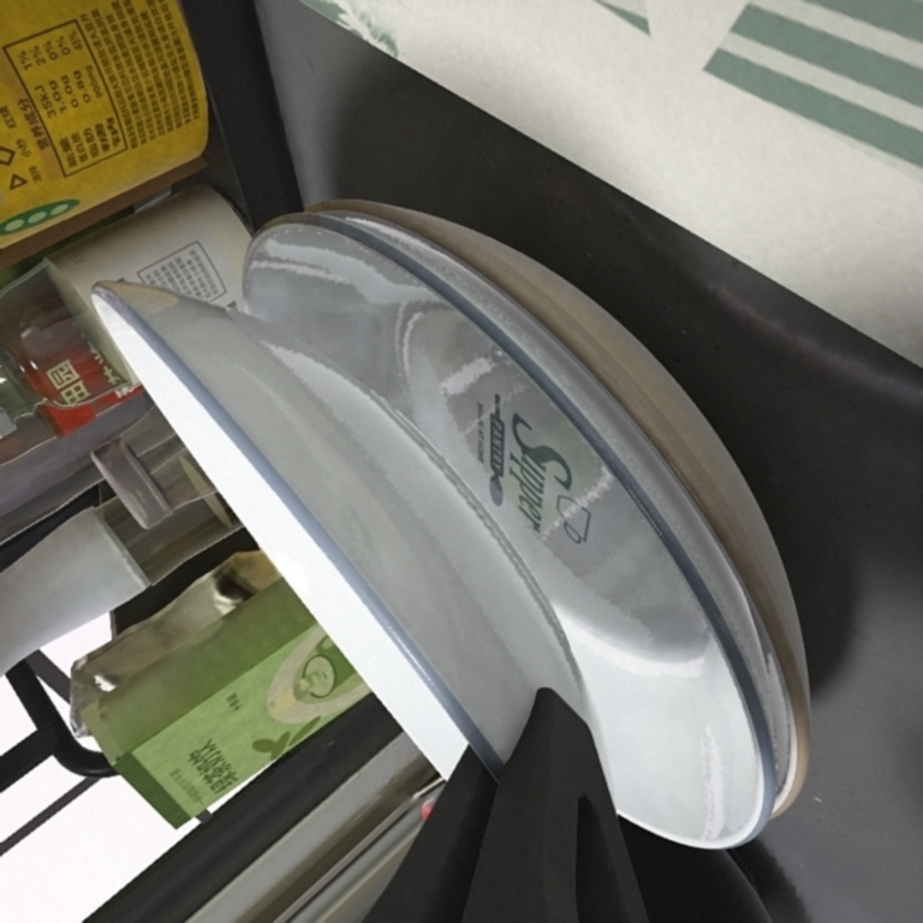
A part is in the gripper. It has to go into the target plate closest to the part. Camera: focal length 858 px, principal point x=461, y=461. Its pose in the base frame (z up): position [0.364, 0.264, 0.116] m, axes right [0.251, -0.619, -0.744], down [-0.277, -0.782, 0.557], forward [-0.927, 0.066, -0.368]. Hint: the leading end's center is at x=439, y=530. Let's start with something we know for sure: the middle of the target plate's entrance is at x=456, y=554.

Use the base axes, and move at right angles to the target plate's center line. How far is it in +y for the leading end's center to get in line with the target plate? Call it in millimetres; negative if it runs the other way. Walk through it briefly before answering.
Move down in the image ≈ 7.5 mm, along [0.00, -1.00, 0.00]
Move away from the camera ≈ 33.3 mm, along [-1.00, 0.00, 0.00]
y: 7.5 × -1.0 + 33.3 × 0.0 = -7.5 mm
Final answer: -7.5
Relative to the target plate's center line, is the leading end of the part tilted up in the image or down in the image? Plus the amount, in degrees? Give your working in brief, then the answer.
Leading end at x=439, y=530
30 mm back along its center line: x=336, y=612
If it were straight, that would be at x=337, y=610
The difference has a component of 1.2 px down in the image
At about 4.51 px/mm, that's 1.2 / 4.51 = 0.3 mm
Its tail end leans asin(0.3 / 30) = 1° that way, so its leading end points up in the image
Final answer: Up, 1 degree
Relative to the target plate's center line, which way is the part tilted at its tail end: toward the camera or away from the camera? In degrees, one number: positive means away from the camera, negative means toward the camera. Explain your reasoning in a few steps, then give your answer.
Leading end at x=439, y=530
30 mm back along its center line: x=336, y=612
If it were straight, that would be at x=337, y=610
The difference has a component of 2.2 px away from the camera
At about 0.74 px/mm, that's 2.2 / 0.74 = 3.0 mm
Its tail end leans asin(3.0 / 30) = 6° that way, so its leading end points toward the camera
Final answer: 6
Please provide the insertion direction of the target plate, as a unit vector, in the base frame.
[0.00, 0.00, -1.00]
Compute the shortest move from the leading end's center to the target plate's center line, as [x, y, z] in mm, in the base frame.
[-33.4, -7.5, 0.0]
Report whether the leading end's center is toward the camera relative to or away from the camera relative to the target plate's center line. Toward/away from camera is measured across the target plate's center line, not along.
Toward
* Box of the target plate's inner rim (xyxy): [247, 233, 755, 840]
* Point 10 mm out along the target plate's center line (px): x=429, y=577
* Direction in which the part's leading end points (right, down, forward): [0.76, -0.59, 0.28]
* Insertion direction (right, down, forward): [0.74, -0.56, 0.37]
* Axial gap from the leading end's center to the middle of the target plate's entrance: 10.1 mm
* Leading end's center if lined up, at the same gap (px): x=428, y=577
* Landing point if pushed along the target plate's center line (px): x=472, y=505
